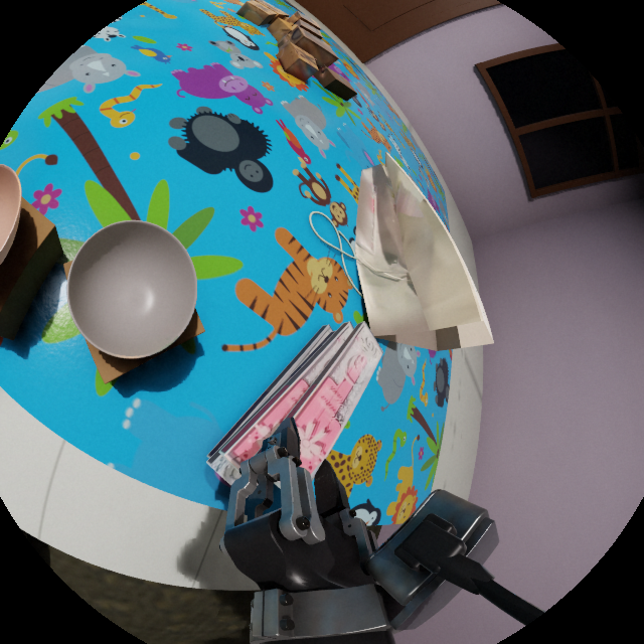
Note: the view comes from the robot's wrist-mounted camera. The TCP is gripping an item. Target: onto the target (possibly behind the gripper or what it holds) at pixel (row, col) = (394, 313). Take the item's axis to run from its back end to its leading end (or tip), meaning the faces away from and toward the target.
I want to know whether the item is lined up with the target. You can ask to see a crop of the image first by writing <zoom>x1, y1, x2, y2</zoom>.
<zoom>120, 180, 470, 530</zoom>
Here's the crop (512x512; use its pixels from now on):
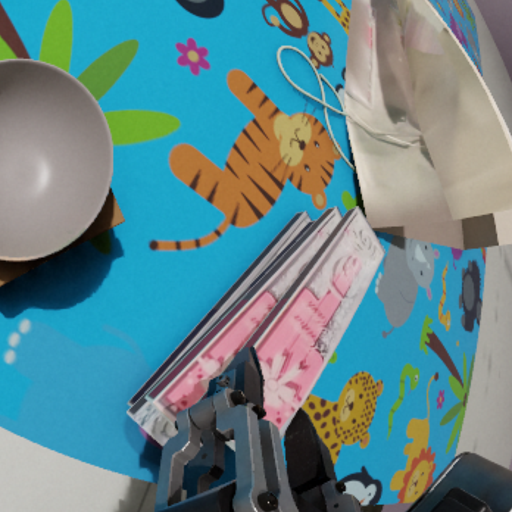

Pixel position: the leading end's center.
(309, 313)

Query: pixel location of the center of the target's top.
(283, 313)

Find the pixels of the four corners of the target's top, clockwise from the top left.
(338, 205), (361, 253), (205, 454), (152, 402)

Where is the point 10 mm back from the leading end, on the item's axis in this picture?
(321, 311)

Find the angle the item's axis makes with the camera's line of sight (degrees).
48°

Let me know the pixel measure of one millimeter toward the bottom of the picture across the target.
1.5

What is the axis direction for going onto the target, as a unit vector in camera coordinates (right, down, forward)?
[-0.71, 0.16, 0.68]

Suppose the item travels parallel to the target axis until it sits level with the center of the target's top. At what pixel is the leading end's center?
(293, 312)

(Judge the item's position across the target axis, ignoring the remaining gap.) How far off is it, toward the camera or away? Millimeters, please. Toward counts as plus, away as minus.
-10 mm

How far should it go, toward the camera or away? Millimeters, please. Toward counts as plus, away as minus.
+10 mm

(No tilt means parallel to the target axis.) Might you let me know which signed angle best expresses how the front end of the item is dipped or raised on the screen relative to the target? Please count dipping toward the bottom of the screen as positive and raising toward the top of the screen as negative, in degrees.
+10°

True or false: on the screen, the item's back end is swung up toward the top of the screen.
True

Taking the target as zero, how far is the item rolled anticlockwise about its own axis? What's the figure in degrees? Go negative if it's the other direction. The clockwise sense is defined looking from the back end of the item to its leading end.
-1
